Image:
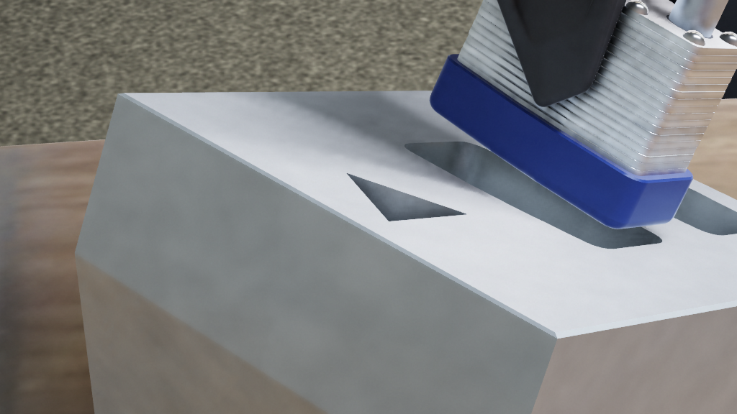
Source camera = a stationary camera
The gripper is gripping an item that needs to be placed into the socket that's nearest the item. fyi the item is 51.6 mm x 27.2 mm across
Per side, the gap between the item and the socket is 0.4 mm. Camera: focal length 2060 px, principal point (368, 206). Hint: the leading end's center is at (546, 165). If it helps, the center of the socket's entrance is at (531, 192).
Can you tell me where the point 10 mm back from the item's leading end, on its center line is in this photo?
(566, 121)
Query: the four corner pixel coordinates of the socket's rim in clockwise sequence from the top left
(392, 143), (472, 140), (673, 241), (598, 250)
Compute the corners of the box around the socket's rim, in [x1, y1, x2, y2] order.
[392, 140, 673, 250]
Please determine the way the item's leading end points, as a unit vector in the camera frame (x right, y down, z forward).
[-0.38, 0.86, 0.34]
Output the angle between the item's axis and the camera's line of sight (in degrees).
73
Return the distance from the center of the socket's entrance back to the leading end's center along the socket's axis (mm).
5.9
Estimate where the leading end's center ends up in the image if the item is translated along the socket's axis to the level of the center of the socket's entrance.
(536, 192)
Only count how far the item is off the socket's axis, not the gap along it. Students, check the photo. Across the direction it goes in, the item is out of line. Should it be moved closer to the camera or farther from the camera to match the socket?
Closer
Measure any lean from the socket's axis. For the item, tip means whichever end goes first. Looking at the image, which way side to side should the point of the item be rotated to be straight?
Right
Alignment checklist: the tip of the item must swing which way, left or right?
right
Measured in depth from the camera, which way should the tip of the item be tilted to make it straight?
Toward the camera
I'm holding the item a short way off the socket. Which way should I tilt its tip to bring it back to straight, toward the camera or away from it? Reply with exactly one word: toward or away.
toward
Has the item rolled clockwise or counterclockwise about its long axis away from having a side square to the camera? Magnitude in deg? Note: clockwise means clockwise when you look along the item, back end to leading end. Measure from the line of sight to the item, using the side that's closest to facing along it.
28° clockwise
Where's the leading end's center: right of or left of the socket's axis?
Right
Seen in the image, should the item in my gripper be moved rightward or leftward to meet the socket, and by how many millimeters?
Leftward, 1.0 mm
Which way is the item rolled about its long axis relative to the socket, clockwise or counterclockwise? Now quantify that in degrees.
1° counterclockwise
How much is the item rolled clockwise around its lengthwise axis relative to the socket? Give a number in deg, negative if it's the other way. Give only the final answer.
-1
